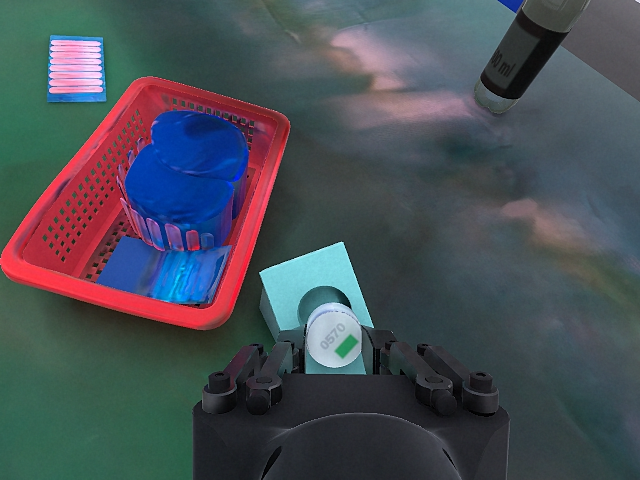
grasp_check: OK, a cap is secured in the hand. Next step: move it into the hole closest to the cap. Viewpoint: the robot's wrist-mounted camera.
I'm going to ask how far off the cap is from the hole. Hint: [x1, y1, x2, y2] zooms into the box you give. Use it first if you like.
[260, 260, 400, 400]
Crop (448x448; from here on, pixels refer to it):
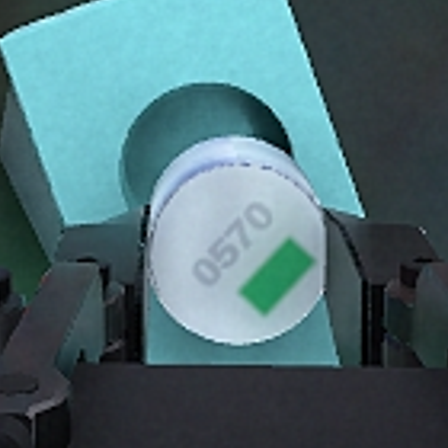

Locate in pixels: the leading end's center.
(233, 221)

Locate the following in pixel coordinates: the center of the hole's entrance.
(207, 170)

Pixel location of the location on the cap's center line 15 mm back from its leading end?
(236, 242)

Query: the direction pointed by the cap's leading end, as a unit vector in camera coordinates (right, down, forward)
[0.00, -0.02, 1.00]

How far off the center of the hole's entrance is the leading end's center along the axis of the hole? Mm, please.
Hard to tell from nearly end-on: about 0 to 14 mm. A look from the side would help.

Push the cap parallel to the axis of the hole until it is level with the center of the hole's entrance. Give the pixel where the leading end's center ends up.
(232, 207)

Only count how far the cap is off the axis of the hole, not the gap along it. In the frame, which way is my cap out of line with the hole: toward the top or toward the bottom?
bottom

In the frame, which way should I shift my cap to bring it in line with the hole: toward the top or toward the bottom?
top

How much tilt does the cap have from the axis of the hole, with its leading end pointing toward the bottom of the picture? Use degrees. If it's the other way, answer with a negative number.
-1
